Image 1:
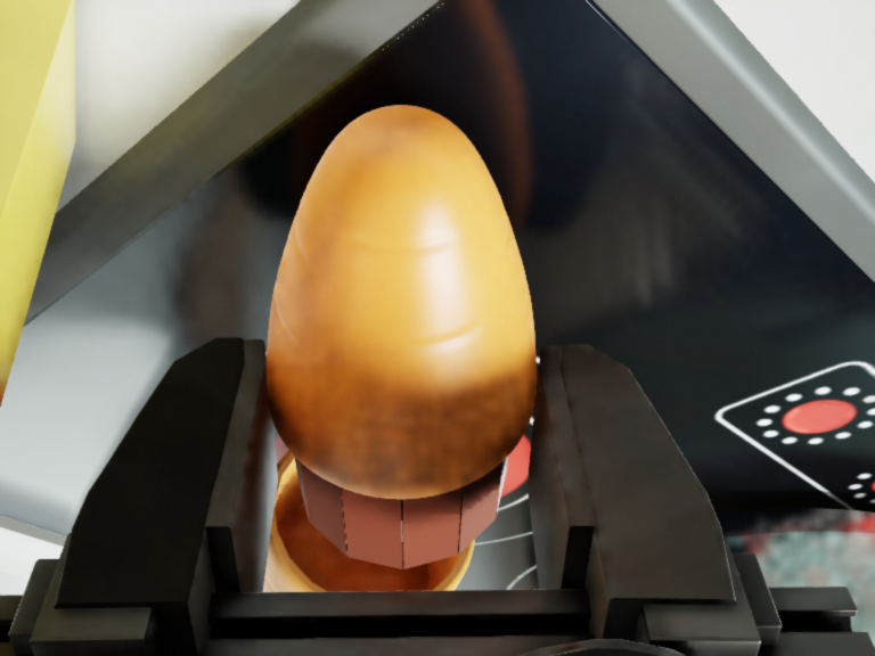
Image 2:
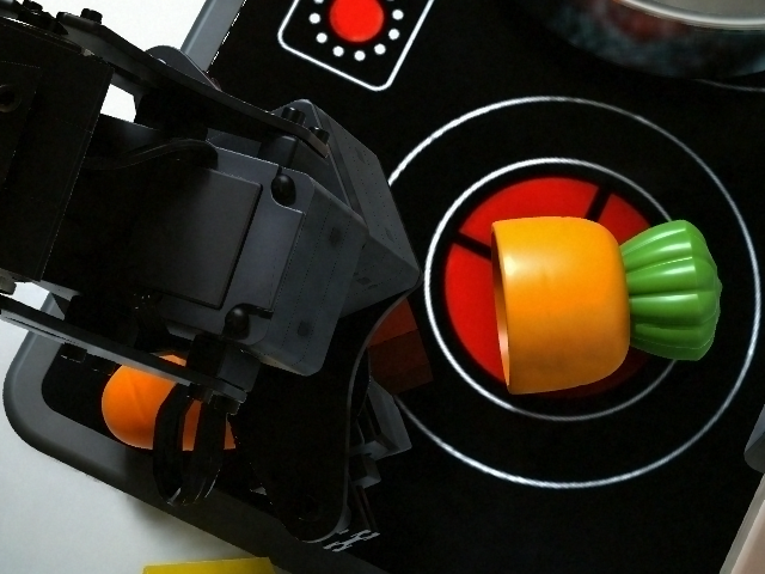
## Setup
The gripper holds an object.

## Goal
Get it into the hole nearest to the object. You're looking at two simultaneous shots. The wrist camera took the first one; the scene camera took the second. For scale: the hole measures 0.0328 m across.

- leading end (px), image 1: (402, 474)
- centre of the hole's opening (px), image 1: (372, 513)
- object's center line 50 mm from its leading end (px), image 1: (402, 248)
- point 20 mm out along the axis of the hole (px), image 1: (400, 452)
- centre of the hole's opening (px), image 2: (500, 308)
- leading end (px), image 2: (407, 311)
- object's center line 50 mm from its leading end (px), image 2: (185, 389)
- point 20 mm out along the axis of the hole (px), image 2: (408, 317)
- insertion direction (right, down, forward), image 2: [0.99, -0.10, 0.01]
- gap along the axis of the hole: 20.0 mm
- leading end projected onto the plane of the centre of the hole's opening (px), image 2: (501, 302)
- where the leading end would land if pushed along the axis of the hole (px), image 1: (373, 534)
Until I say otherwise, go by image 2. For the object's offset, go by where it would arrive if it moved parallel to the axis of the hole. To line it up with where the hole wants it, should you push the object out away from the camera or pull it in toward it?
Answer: Push out
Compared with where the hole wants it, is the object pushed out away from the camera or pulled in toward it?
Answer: Pulled in
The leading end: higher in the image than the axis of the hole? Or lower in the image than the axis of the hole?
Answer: higher
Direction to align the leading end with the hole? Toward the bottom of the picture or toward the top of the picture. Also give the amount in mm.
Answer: down, 1.4 mm
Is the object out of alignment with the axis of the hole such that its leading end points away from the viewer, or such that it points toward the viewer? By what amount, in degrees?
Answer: away, 3.0 deg
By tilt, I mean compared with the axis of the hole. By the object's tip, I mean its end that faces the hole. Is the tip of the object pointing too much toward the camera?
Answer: No
